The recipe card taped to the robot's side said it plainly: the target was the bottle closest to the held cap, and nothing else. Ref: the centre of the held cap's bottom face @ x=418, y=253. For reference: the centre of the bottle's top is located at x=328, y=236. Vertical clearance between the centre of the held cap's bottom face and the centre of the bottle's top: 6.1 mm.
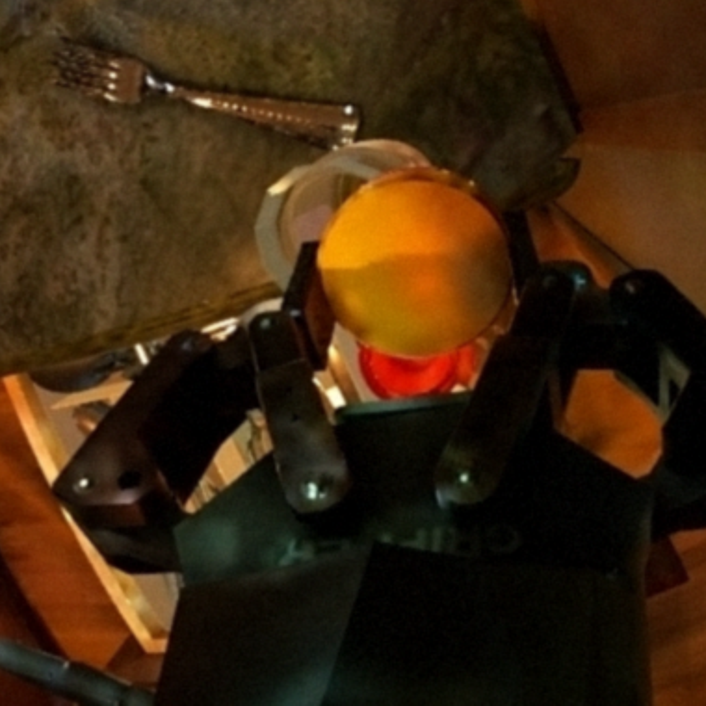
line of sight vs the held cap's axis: 12.8°
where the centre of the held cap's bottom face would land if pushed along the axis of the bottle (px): x=420, y=249
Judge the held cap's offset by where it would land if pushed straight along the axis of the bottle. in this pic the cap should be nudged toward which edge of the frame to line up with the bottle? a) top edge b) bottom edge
a
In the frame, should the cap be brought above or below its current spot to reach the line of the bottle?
Above
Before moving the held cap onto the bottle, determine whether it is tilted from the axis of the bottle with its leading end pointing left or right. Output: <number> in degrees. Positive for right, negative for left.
-0.3
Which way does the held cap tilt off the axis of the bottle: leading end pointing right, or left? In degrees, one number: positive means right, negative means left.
-0.3
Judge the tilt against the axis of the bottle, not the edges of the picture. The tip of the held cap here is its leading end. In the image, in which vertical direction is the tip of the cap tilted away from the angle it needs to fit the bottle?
Up
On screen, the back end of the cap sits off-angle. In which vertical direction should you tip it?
Up
